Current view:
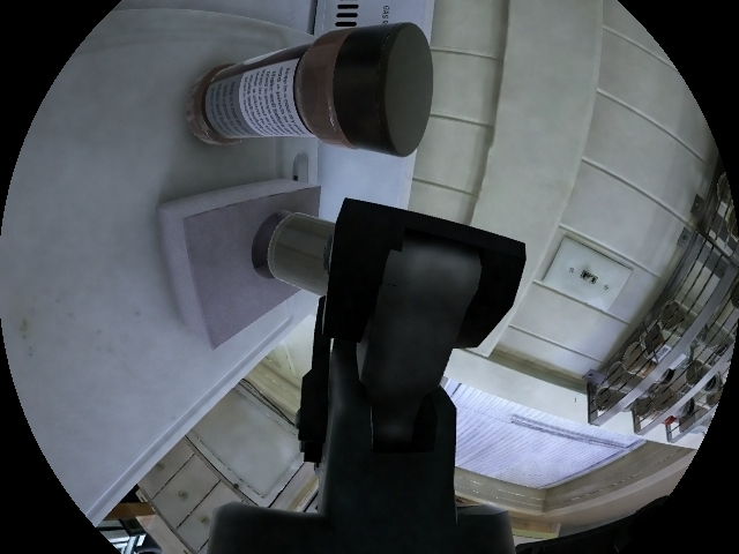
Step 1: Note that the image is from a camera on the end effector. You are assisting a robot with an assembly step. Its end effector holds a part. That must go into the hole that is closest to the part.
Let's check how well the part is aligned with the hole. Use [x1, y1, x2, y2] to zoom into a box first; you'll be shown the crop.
[200, 170, 330, 300]
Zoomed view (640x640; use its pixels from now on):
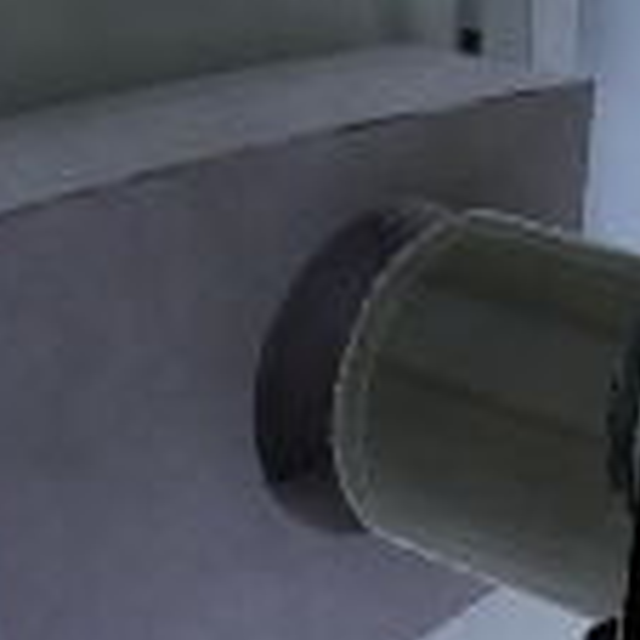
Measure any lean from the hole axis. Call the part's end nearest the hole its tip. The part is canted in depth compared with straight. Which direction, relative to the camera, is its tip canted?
Toward the camera
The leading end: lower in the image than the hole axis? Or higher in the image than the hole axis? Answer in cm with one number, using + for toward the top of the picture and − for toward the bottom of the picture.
0.2
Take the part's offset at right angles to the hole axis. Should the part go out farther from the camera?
No
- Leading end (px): (420, 368)
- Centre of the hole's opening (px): (384, 371)
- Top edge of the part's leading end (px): (475, 222)
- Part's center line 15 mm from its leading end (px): (519, 402)
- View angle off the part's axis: 60°
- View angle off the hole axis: 50°
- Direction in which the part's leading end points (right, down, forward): [-0.93, -0.33, 0.17]
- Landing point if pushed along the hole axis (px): (400, 360)
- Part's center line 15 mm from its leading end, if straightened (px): (510, 401)
